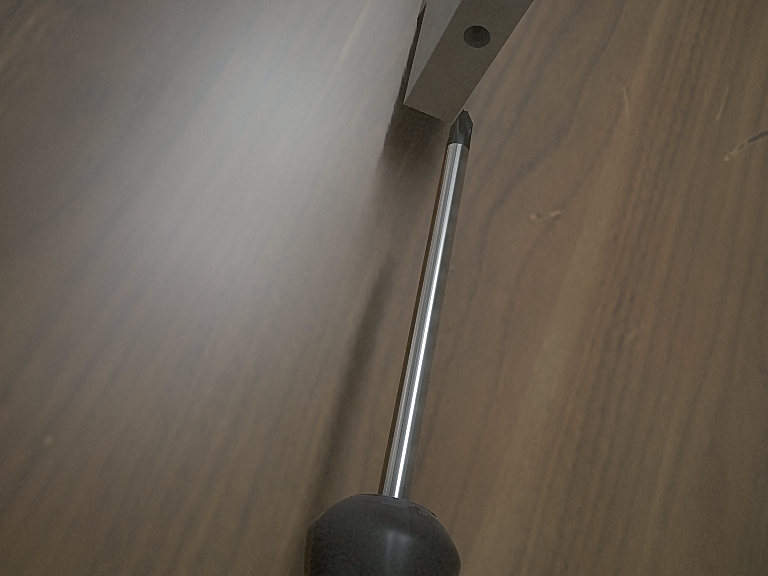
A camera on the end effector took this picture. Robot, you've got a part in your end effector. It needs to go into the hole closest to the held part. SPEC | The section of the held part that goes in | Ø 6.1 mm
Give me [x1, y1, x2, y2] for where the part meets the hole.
[390, 0, 600, 210]
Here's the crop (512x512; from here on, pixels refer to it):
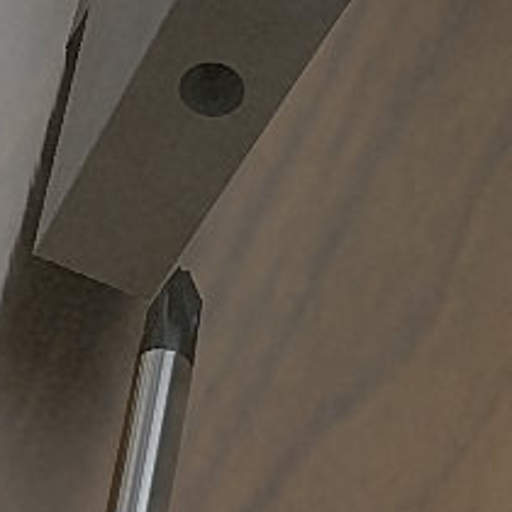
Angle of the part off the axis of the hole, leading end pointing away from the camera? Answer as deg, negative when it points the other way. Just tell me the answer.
0
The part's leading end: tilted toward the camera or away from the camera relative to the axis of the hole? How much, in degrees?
0 deg
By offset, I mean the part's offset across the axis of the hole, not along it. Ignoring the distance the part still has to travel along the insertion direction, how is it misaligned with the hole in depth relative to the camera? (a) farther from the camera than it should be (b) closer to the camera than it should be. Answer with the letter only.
a
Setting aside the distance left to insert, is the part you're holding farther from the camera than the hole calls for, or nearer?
Farther
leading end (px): (181, 272)
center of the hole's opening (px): (211, 89)
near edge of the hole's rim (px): (216, 62)
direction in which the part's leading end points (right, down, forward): [0.19, -0.84, 0.51]
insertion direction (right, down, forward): [0.18, -0.84, 0.50]
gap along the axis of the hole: 26.3 mm
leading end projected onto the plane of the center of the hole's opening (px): (209, 107)
